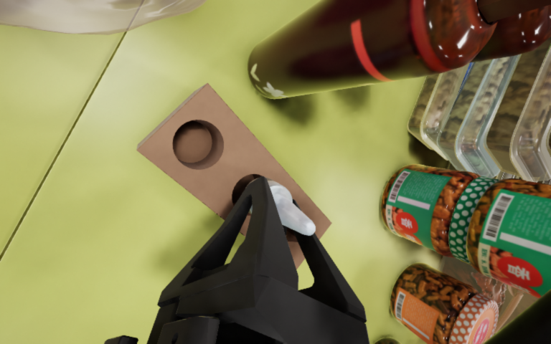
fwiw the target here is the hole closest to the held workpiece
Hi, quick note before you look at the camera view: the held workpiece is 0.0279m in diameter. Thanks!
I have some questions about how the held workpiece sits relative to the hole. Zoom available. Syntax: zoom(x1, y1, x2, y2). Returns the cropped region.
zoom(200, 150, 320, 270)
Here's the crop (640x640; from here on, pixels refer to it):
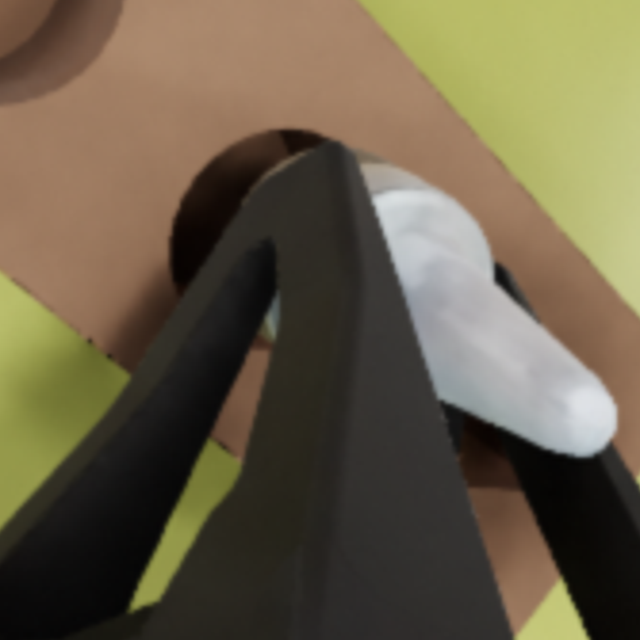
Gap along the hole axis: 11.7 mm
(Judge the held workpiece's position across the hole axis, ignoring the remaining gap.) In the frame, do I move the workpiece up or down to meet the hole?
down
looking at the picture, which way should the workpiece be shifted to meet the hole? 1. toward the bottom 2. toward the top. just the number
1
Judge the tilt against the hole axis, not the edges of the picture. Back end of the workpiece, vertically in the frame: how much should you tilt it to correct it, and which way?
1.5°, up
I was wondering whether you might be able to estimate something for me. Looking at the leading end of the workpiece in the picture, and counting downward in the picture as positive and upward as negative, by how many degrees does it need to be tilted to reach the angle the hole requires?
+1.5°
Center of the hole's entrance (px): [279, 240]
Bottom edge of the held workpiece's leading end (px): [324, 345]
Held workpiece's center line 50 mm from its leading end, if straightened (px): [542, 380]
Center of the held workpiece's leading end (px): [324, 247]
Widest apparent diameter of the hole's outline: 230 px
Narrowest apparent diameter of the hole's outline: 201 px
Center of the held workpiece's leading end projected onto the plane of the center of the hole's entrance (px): [289, 225]
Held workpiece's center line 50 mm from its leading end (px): [540, 393]
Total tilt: 1.6°
